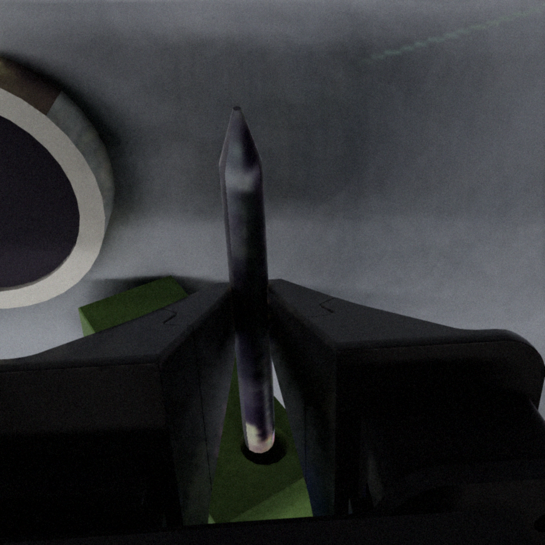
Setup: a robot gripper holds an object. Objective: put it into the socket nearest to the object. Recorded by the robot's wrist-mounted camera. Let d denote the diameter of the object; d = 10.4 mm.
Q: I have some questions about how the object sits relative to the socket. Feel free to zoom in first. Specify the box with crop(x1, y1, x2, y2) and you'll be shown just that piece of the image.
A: crop(200, 370, 340, 510)
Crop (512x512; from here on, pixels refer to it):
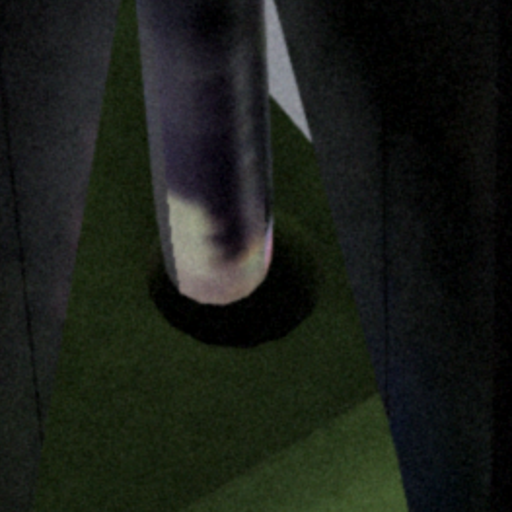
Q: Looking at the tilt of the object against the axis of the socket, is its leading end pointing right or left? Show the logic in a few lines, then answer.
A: Leading end at [217, 262]
30 mm back along its center line: [205, 72]
If it were straight, that would be at [229, 35]
The difference has a component of 21.7 px left
At about 12.43 px/mm, that's 21.7 / 12.43 = 1.7 mm
Its rear end leans asin(1.7 / 30) = 3° that way, so its leading end points right
Final answer: right
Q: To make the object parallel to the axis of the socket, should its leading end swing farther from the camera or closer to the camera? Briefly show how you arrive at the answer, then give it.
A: Leading end at [217, 262]
30 mm back along its center line: [205, 72]
If it were straight, that would be at [229, 35]
The difference has a component of 36.2 px closer to the camera
At about 9.48 px/mm, that's 36.2 / 9.48 = 3.8 mm
Its rear end leans asin(3.8 / 30) = 7° that way, so its leading end points farther from the camera
Final answer: closer
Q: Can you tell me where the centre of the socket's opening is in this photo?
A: [235, 270]
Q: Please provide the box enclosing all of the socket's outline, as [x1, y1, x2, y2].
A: [146, 197, 323, 347]
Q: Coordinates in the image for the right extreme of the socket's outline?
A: [325, 275]
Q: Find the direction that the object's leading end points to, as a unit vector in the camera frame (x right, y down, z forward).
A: [0.02, 0.71, 0.71]
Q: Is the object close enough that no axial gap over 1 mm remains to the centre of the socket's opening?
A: yes
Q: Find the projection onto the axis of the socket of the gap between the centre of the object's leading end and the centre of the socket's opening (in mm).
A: 0.6
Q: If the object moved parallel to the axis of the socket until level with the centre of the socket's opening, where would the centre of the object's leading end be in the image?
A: [217, 266]
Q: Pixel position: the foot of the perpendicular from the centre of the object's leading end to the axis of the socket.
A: [235, 266]
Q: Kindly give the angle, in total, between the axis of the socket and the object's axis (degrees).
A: 8
